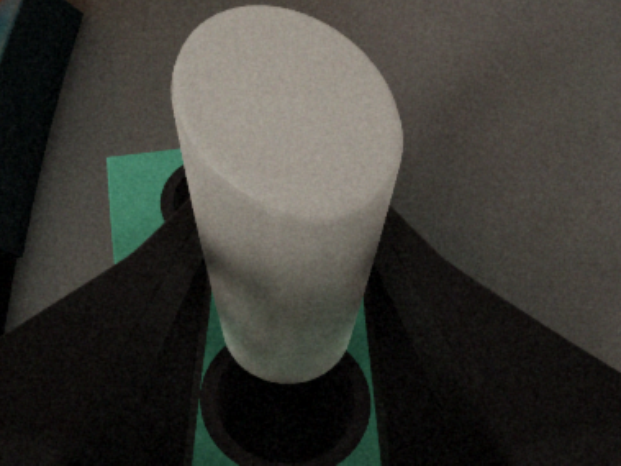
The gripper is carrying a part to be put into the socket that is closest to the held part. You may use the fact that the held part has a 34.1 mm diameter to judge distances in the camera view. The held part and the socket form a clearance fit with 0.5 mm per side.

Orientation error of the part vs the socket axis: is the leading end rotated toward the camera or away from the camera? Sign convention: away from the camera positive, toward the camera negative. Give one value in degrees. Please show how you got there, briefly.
Leading end at (287, 325)
50 mm back along its center line: (289, 227)
If it were straight, that would be at (305, 213)
The difference has a component of 16.1 px toward the camera
At about 4.07 px/mm, that's 16.1 / 4.07 = 4.0 mm
Its back end leans asin(4.0 / 50) = 5° that way, so its leading end points away from the camera
Final answer: 5

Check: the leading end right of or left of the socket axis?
Left

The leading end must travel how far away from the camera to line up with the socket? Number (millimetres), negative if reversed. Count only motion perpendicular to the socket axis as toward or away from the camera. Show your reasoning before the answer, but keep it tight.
Leading end at (287, 325), socket at (286, 398)
Gap along the axis ≈ 3.3 mm
Pushed straight in, it lands at (286, 330)
Its miss has a component of 67.1 px away from the camera
Scale that way ≈ 3.38 px/mm
Offset = 67.1 / 3.38 = 19.9 mm
Final answer: -19.9

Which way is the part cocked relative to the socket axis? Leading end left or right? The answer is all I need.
Right

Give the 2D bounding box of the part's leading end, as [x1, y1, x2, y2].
[223, 271, 350, 384]

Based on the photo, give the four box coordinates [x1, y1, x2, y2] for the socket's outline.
[216, 339, 354, 463]

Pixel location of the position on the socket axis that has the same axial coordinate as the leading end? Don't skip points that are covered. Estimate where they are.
(287, 394)
